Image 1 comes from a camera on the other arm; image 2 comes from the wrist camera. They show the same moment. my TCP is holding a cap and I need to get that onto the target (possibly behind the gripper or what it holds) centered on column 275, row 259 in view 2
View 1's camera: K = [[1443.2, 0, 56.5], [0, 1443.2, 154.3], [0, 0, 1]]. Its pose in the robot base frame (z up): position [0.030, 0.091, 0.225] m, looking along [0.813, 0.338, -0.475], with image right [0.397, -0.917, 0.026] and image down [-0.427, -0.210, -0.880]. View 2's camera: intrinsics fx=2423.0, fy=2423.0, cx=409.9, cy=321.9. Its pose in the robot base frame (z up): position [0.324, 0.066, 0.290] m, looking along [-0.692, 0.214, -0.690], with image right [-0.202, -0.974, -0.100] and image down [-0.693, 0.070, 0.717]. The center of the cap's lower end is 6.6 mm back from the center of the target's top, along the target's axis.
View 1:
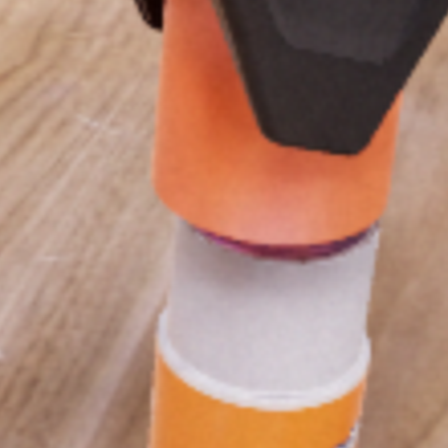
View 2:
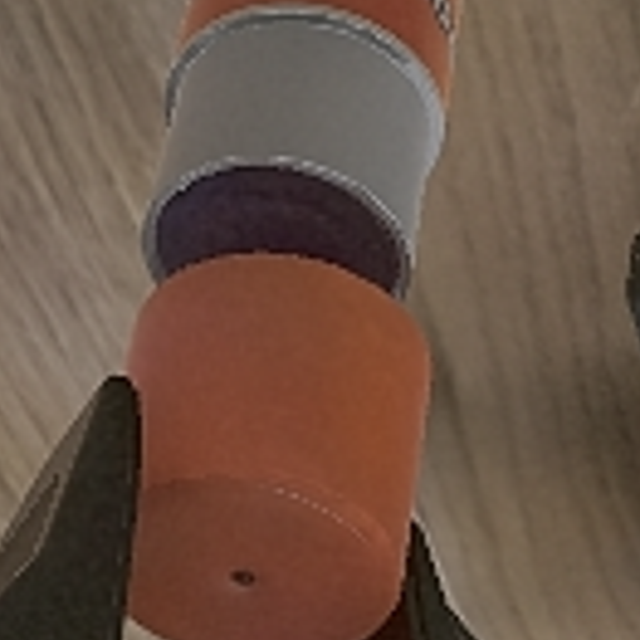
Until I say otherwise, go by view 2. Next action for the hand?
Shift the cap 2 mm to the left and 6 mm nearer to the camera. Then slide it straight on.
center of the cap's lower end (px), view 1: x=268, y=182
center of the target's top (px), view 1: x=277, y=208
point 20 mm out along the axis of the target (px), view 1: x=294, y=56
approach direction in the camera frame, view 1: [-0.03, 0.88, 0.47]
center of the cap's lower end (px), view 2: x=281, y=358
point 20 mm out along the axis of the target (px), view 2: x=242, y=425
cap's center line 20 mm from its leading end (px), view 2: x=250, y=533
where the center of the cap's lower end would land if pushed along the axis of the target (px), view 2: x=291, y=306
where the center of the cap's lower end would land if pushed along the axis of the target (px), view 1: x=263, y=231
